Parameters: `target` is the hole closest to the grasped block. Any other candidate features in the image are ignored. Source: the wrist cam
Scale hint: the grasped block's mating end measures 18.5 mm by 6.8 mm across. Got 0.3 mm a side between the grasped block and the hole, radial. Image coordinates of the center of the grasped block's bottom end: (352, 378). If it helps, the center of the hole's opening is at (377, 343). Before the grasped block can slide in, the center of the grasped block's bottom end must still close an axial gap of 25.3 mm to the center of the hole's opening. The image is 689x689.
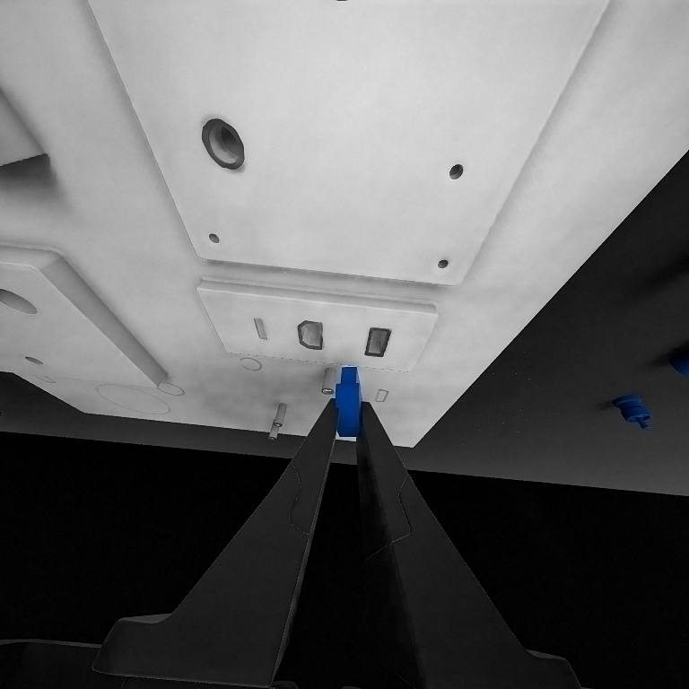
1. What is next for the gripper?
Twist the grasped block 13° clockwise, as seen from its rear end. Shift the grasped block 12.4 mm right and 3.0 mm to the far side. Then push it straight in.
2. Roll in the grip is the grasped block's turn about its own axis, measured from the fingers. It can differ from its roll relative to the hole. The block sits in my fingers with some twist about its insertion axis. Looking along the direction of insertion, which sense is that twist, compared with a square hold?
Counterclockwise
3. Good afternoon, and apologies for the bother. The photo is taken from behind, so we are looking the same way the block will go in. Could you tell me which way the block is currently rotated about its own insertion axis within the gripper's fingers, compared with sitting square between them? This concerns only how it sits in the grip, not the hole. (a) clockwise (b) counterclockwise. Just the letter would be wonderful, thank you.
b
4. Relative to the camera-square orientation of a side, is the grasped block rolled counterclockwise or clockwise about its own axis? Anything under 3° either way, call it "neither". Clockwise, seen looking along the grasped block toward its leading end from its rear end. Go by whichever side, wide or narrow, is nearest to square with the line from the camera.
counterclockwise
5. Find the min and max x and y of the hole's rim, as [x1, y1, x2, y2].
[367, 330, 387, 354]
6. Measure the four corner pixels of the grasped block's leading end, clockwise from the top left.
(341, 367), (356, 366), (361, 388), (347, 389)
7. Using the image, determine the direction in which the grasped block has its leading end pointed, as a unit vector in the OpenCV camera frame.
[0.07, -0.74, 0.67]
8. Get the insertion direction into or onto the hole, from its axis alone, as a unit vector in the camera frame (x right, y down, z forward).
[0.08, -0.76, 0.65]
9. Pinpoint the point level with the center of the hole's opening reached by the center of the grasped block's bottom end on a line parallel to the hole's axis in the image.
(354, 339)
